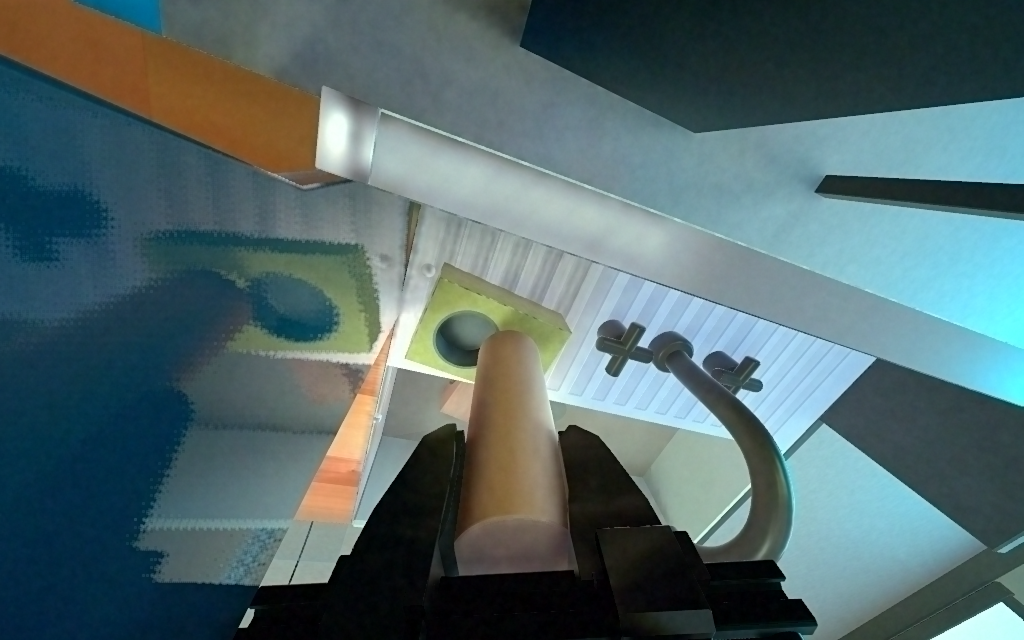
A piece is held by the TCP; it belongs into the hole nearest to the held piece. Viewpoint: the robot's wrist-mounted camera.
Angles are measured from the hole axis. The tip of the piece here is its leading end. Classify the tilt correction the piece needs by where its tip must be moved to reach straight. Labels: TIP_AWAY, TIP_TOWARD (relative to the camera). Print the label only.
TIP_TOWARD
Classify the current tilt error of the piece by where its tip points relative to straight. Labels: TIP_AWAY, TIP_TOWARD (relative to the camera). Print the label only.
TIP_AWAY
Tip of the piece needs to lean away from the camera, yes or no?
No
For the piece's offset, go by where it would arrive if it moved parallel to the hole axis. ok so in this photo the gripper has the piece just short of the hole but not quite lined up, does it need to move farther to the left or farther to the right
farther to the left
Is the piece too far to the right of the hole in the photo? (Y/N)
Y
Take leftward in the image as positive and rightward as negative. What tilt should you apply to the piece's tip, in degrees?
4°
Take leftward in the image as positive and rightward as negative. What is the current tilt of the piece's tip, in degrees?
-4°
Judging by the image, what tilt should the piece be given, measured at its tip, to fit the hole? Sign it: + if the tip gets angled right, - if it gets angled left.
-4°
